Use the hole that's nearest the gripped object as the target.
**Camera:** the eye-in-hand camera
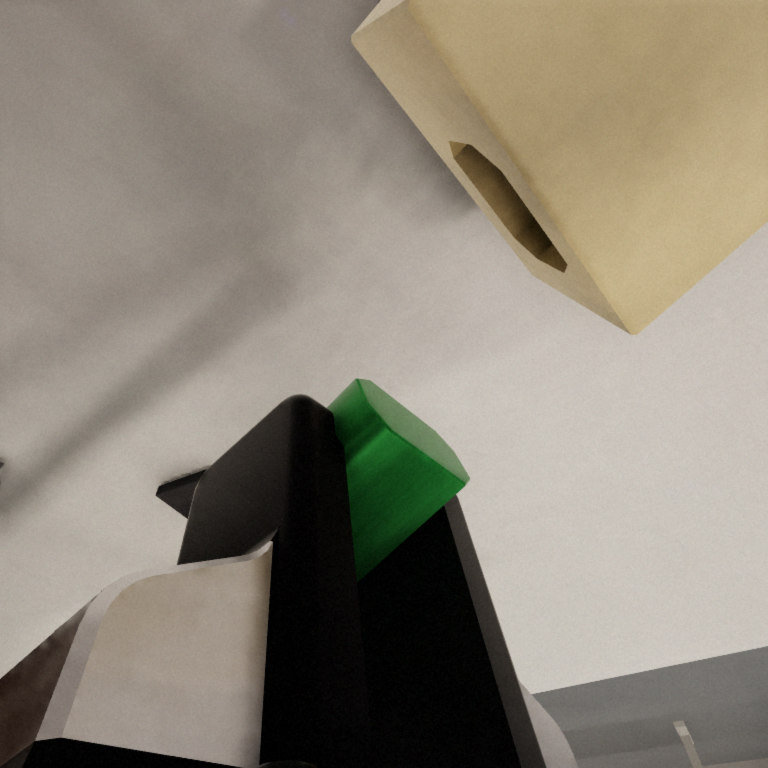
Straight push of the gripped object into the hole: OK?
No. Move the gripped object 12.9 mm toward the top of the picture and 12.9 mm further from the camera. Then guide it straight in.
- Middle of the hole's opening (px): (508, 209)
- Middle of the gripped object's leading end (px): (416, 430)
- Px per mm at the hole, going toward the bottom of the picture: 7.0
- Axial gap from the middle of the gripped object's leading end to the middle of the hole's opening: 29.2 mm
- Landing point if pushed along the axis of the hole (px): (597, 263)
